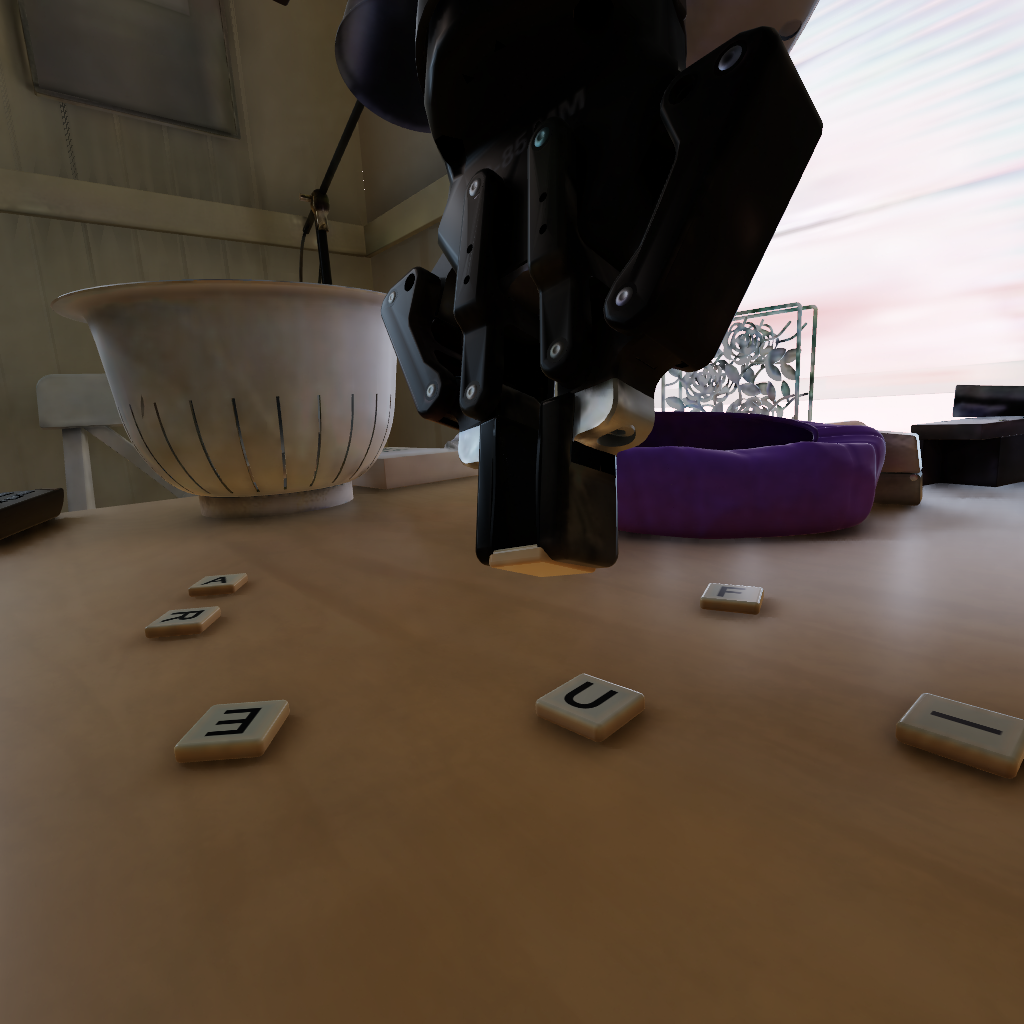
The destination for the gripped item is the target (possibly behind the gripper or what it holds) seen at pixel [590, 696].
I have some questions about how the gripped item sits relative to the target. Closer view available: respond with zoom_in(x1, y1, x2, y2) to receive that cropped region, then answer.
zoom_in(380, 460, 660, 740)
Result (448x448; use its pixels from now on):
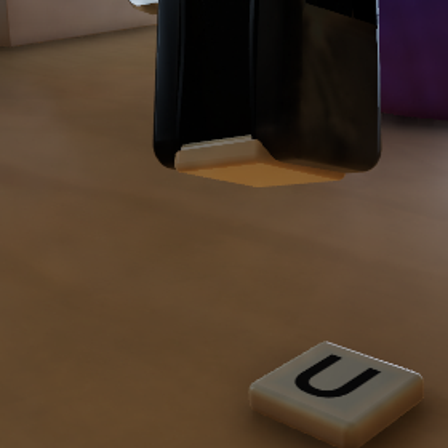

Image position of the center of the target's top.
(336, 378)

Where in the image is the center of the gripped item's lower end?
(259, 176)

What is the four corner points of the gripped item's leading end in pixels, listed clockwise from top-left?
(170, 171), (261, 161), (349, 180), (257, 188)

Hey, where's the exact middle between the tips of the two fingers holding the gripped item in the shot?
(263, 165)

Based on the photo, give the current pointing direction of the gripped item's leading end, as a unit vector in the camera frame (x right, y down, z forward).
[-0.06, 0.97, -0.25]

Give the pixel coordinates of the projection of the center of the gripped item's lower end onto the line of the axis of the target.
(329, 189)

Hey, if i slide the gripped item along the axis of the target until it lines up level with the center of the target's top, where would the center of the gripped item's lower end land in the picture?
(268, 354)

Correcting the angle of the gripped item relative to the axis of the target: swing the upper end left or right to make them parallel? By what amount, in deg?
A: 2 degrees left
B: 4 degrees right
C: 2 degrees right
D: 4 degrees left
D

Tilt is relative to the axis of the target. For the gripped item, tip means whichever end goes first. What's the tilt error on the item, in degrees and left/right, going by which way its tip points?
4° left

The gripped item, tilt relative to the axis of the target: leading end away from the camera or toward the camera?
Toward

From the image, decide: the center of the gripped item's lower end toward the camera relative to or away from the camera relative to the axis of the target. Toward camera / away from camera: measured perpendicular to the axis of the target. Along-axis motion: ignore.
Away

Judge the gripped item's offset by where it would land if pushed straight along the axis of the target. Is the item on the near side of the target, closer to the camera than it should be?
No

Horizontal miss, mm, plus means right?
-9.9 mm

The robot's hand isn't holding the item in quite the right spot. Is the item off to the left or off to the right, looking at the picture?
It's off to the left.

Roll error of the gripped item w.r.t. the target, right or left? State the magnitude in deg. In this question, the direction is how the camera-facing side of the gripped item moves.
2 degrees left
